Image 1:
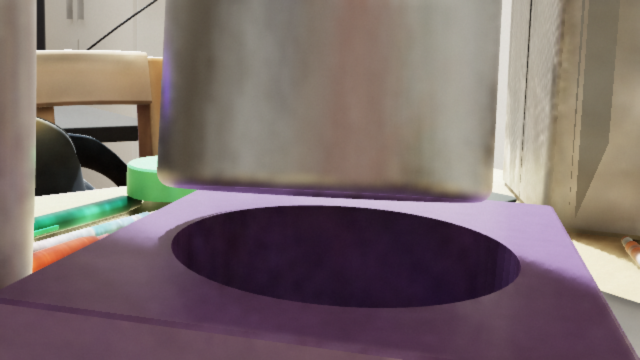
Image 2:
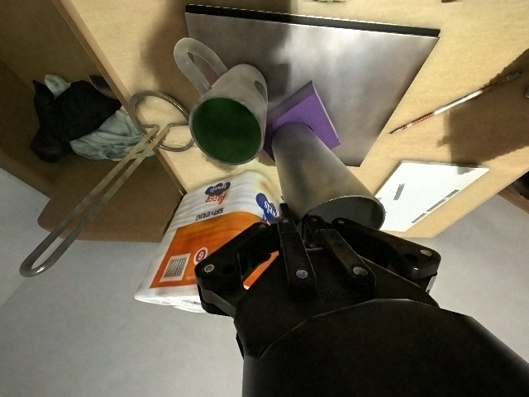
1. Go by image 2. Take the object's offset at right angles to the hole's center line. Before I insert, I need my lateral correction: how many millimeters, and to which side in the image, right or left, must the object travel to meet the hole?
2.0 mm, right
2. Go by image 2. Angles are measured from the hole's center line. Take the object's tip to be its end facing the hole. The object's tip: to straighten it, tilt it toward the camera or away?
Toward, by 8°.
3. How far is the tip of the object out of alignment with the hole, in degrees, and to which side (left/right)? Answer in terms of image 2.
10 degrees, left
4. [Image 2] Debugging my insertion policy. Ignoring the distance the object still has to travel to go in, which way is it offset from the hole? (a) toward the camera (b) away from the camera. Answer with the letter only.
a
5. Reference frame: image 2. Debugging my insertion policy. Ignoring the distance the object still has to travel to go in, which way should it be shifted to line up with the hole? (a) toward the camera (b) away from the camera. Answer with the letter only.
b
